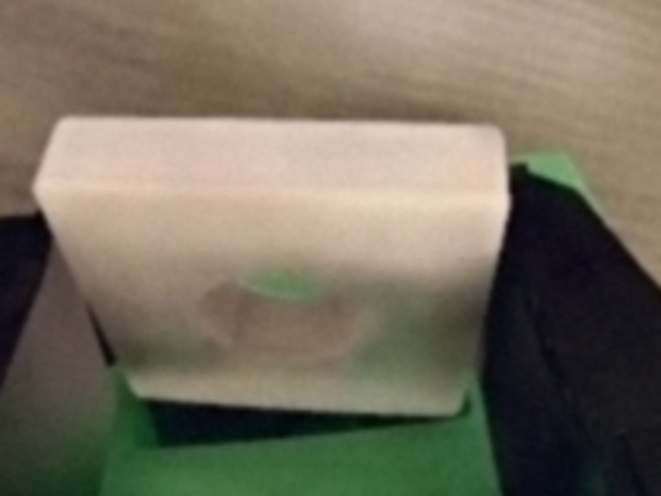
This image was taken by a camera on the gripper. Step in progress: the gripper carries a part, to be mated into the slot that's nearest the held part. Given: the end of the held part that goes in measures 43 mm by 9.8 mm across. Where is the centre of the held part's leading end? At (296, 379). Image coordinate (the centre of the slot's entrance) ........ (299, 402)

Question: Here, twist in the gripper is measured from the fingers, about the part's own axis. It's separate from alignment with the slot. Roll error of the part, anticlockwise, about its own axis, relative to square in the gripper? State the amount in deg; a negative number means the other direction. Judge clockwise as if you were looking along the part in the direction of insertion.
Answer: -9.6
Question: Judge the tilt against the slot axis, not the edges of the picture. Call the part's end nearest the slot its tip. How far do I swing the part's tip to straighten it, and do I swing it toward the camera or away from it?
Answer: 15.7°, toward the camera
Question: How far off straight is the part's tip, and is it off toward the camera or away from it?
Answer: 15.7°, away from the camera
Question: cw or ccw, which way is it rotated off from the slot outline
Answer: cw
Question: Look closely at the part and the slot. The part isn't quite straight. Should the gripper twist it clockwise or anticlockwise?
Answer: anticlockwise
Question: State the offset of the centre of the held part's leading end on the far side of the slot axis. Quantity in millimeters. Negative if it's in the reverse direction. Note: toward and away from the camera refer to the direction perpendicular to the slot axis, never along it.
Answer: 0
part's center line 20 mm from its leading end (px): (284, 299)
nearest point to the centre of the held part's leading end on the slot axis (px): (296, 381)
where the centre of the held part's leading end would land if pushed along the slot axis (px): (299, 400)
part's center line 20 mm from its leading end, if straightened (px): (282, 263)
